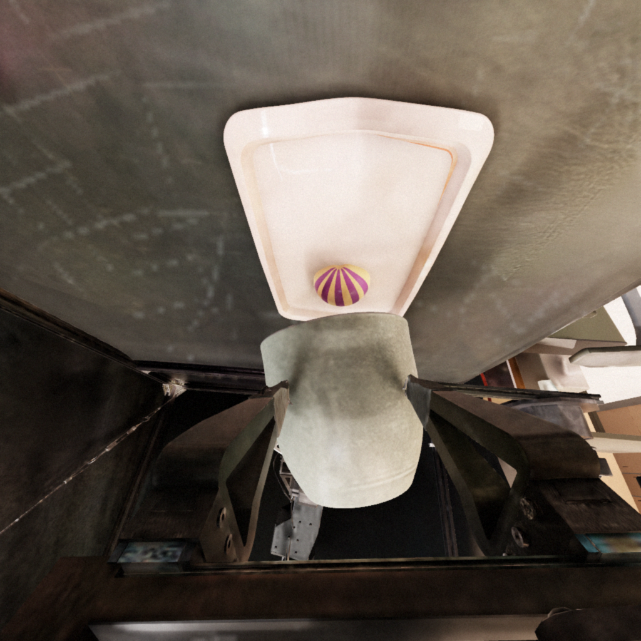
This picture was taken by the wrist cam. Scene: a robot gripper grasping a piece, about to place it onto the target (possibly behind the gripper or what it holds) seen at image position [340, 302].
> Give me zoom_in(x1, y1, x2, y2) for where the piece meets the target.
zoom_in(230, 180, 470, 420)
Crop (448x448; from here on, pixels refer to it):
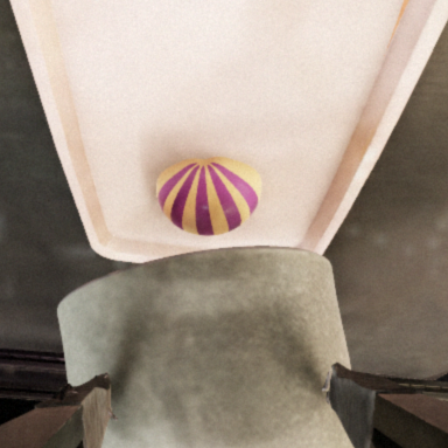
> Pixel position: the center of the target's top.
(206, 228)
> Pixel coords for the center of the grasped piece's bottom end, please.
(194, 294)
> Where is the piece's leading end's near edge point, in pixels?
(204, 246)
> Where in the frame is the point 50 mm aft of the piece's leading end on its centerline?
(213, 405)
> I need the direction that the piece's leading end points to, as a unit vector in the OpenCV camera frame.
[-0.14, -0.94, 0.32]
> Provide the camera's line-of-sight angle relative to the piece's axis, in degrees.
76 deg
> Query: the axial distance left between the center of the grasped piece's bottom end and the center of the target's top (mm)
38.7 mm
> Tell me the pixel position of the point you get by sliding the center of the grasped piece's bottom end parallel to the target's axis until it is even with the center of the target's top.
(199, 225)
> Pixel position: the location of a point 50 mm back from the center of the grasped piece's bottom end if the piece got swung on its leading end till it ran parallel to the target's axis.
(188, 403)
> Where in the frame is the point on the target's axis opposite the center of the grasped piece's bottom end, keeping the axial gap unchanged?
(203, 296)
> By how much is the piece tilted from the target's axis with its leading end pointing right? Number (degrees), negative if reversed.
-13
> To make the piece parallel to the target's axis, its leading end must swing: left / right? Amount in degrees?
right, 13 deg
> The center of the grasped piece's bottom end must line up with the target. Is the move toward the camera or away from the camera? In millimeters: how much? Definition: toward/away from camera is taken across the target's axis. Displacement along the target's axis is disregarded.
away, 2.3 mm
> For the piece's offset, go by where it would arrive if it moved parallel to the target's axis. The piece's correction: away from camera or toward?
Away from the camera.
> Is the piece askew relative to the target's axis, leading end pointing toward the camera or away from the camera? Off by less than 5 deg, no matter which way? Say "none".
toward
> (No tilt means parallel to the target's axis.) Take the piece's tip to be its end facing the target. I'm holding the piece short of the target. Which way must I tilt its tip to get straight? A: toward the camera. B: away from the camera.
B
